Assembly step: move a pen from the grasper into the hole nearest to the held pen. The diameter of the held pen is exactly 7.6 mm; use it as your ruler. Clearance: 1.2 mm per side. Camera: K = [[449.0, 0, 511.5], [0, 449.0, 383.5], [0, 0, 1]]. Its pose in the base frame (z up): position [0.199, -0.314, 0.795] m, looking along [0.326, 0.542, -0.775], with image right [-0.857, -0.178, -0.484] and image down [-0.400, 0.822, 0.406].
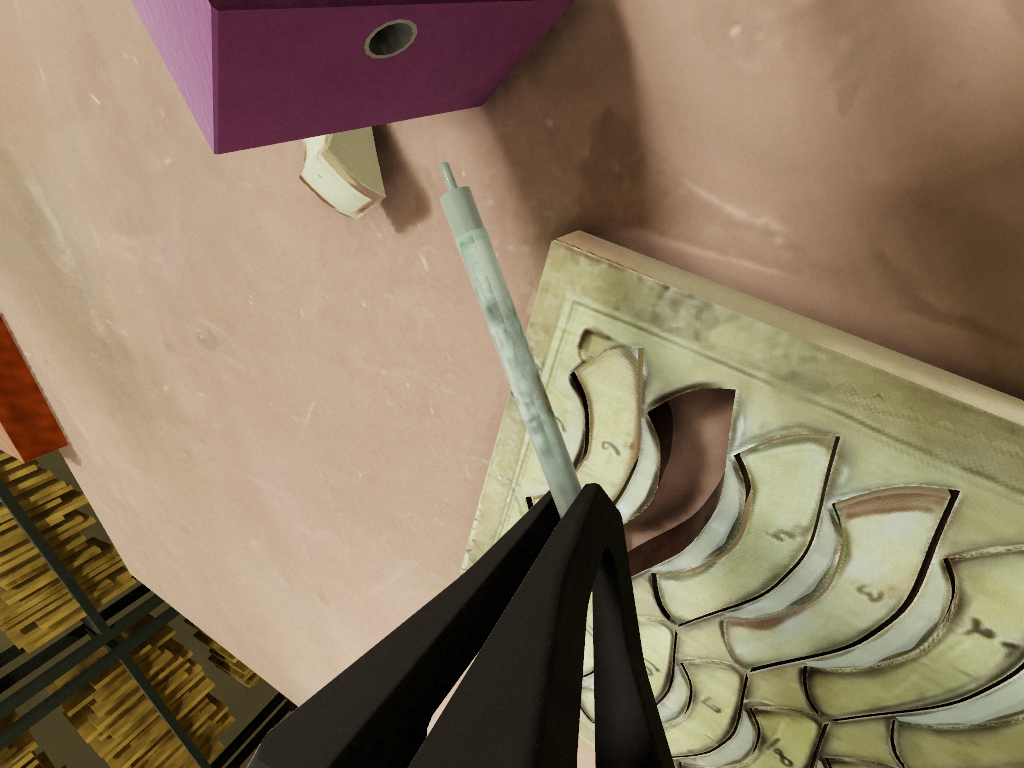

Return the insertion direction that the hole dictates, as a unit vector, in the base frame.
[0.63, -0.78, 0.00]
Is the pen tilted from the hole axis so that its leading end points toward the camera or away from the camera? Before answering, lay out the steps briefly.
If it were straight, the pen would be seen about 75° from end-on
It's seen about 70° from end-on
Its tail end leans 75 - 70 = 5° toward the camera, so its leading end points away from the camera
So: away
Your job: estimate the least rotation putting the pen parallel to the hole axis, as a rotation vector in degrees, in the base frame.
[-5, -4, 0]
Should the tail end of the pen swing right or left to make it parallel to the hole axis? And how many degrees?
right, 3°
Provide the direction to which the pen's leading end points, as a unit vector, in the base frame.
[0.63, -0.77, -0.11]
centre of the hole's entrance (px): [391, 39]
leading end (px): [443, 162]
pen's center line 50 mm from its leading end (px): [522, 373]
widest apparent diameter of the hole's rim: 47 px
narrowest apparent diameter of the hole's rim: 27 px
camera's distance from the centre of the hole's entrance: 12.0 cm
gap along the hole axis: 25.3 mm
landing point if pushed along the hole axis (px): [390, 40]
